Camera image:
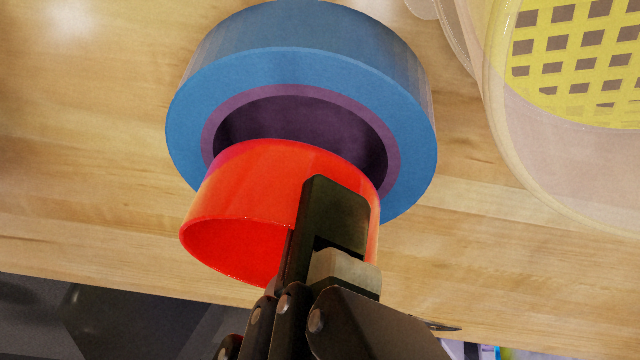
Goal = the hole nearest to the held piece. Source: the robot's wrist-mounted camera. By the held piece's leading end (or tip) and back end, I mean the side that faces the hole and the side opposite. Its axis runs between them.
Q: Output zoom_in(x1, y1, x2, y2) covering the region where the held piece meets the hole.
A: zoom_in(110, 0, 470, 360)
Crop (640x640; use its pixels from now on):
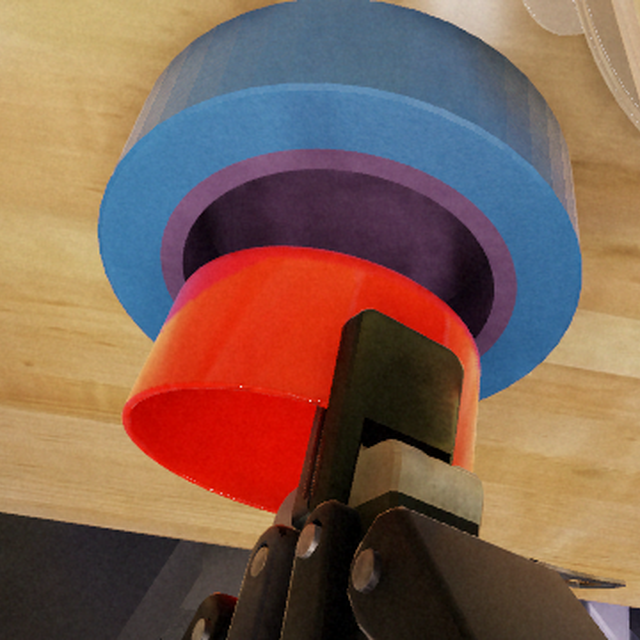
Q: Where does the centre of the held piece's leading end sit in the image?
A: [332, 326]
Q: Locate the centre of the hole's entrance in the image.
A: [337, 291]
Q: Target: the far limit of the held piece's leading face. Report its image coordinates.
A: [325, 385]
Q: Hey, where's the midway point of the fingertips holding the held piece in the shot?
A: [394, 349]
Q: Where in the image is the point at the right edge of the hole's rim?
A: [489, 315]
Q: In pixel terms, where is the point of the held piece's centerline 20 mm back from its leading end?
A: [311, 405]
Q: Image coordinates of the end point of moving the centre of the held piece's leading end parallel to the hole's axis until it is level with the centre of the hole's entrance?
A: [337, 300]
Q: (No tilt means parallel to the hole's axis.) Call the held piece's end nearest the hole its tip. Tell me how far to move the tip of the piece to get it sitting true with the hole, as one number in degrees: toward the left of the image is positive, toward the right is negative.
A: 5.4°
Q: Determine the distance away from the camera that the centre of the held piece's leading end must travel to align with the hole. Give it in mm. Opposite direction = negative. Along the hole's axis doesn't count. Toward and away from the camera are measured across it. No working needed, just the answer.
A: -3.0
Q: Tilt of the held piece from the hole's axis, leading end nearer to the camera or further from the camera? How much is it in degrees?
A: 9.9° nearer
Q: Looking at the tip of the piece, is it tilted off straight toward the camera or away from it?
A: Toward
